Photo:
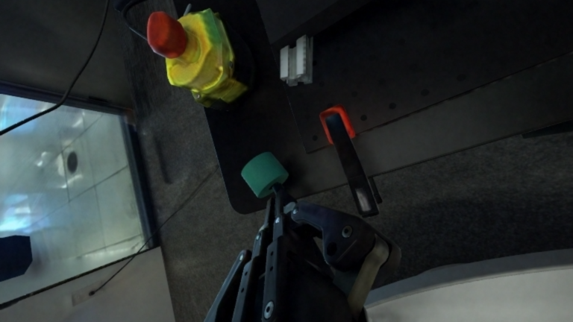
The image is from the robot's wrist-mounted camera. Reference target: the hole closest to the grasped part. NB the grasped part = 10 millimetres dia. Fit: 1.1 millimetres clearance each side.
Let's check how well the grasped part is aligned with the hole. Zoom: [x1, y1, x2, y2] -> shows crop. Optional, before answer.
[210, 130, 310, 230]
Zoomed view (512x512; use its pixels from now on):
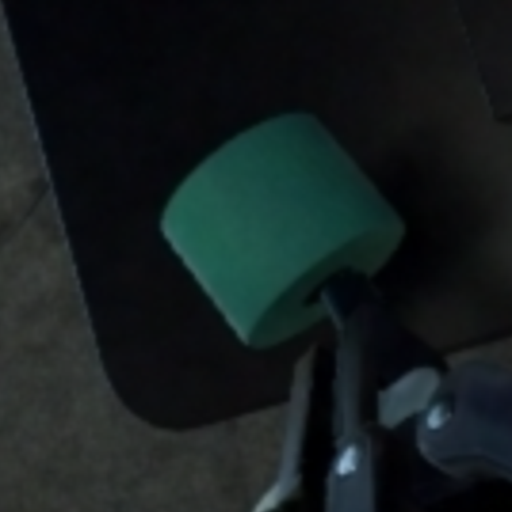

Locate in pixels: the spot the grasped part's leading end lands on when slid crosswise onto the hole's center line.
(334, 293)

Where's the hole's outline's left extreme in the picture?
(303, 306)

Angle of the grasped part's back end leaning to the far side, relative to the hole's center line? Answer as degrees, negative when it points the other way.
-14

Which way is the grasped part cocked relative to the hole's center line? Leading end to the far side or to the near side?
far side

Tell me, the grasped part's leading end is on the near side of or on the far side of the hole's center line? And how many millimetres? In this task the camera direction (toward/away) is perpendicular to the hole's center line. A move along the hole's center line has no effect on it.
Can't tell exactly from this view: probably between 9.0 mm to the near side and 4.0 mm to the far side. A closer look or another angle would help.

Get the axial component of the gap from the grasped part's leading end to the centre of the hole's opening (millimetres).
1.9 mm

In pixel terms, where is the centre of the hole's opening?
(328, 286)

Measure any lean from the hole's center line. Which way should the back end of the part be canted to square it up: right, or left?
It should be canted right.

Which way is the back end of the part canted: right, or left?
It's canted left.

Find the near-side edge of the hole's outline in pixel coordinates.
(323, 280)

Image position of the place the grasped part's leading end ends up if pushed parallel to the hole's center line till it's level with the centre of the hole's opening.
(338, 279)

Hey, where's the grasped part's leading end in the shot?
(344, 286)
